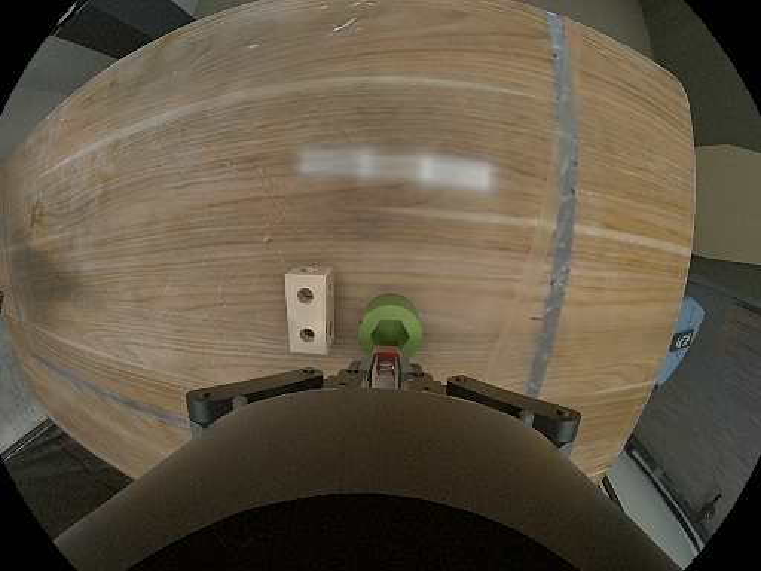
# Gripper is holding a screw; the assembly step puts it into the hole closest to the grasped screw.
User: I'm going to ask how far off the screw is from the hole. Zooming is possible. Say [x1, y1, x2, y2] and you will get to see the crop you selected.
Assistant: [320, 260, 470, 410]
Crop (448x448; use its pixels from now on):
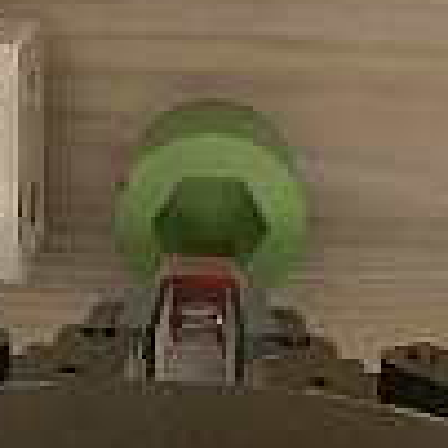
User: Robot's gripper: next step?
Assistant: Swing the screw's tail end 7.4 degrees away from the camera, pivoting on its leading end. Move the screw 2.0 mm right and 8.1 mm towards the camera. Then push it straight in.
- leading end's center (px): [198, 304]
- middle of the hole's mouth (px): [210, 226]
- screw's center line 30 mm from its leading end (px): [195, 365]
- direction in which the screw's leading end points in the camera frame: [0.04, -0.13, 0.99]
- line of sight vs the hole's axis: 25.0 degrees
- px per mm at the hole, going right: 4.2
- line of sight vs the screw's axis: 22.7 degrees
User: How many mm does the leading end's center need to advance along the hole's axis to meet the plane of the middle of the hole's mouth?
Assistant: Unclear at this size: about 19 to 40 mm. A closer look would help.
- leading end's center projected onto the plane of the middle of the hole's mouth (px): [200, 256]
